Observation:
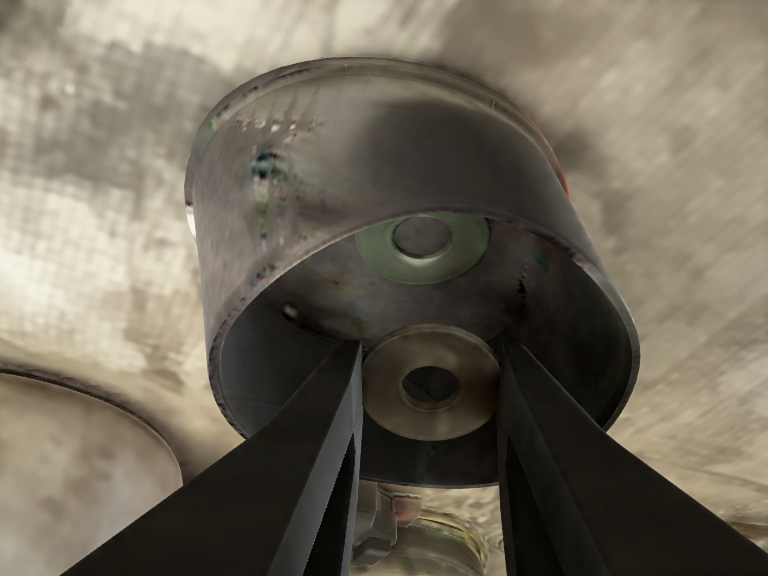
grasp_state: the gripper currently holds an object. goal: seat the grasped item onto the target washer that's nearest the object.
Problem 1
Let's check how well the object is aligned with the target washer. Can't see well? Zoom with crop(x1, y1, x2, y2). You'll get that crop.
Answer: crop(260, 60, 710, 510)
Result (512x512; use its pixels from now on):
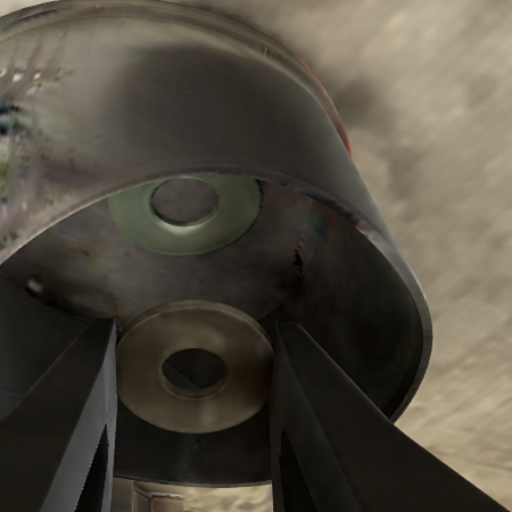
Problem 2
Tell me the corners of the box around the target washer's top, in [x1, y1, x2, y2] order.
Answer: [107, 142, 263, 257]
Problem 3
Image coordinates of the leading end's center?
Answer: [193, 364]
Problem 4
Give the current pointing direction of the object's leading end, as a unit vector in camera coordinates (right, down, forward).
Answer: [0.05, -0.56, 0.83]
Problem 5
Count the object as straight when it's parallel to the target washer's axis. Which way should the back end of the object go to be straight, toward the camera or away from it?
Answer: Away from the camera, by 13.1°.
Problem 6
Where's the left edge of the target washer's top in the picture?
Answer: [107, 206]
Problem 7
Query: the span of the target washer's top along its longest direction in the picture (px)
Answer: 156 px
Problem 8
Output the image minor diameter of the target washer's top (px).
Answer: 114 px
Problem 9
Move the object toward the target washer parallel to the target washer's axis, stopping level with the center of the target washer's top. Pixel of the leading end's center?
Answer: [188, 204]
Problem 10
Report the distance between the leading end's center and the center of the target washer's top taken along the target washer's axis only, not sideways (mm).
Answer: 33.3 mm
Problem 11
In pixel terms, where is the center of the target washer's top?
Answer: [185, 203]
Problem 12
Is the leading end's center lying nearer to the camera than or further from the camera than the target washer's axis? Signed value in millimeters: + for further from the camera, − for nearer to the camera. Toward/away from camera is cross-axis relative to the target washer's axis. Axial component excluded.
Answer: 0.2
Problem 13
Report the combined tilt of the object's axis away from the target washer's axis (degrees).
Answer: 13.1°
